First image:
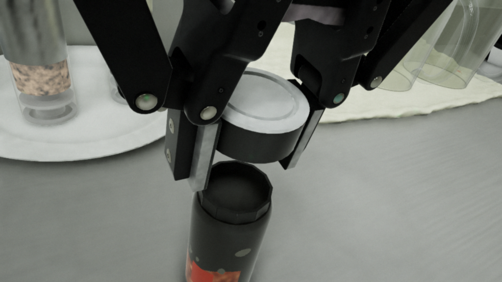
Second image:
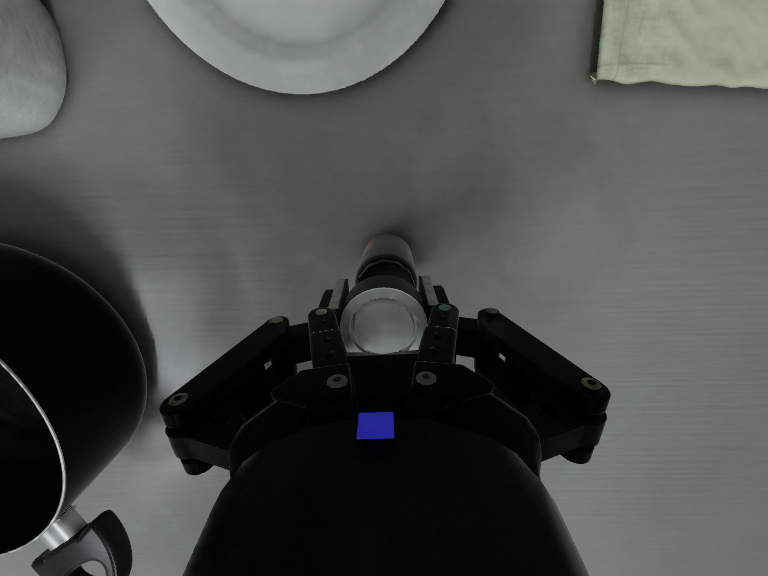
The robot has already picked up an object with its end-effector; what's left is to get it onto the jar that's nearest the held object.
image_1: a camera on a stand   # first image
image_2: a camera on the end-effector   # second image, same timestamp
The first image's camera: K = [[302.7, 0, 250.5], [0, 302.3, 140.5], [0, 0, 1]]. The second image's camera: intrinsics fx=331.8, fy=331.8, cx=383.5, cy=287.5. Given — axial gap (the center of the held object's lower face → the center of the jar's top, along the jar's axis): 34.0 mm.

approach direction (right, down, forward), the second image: [0.02, -0.32, 0.95]
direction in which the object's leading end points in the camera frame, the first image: [-0.23, 0.73, 0.64]
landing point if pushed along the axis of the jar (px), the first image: x=236, y=184
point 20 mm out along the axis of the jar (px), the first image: x=243, y=152
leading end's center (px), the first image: x=248, y=127
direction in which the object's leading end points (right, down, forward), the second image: [0.01, -0.41, 0.91]
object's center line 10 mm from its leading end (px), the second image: x=383, y=322
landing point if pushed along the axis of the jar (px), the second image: x=385, y=290
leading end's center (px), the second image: x=384, y=312
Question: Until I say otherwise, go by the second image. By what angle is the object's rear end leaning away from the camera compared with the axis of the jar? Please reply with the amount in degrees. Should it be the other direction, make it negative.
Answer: 5
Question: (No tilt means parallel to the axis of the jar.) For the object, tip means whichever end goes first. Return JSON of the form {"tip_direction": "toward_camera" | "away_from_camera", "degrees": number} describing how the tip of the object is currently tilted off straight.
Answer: {"tip_direction": "toward_camera", "degrees": 5}
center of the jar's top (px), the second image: x=385, y=290
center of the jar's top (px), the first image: x=236, y=184
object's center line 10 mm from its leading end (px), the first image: x=254, y=108
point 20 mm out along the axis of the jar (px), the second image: x=385, y=301
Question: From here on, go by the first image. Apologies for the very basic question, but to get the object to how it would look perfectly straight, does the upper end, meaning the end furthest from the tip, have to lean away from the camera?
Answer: Yes
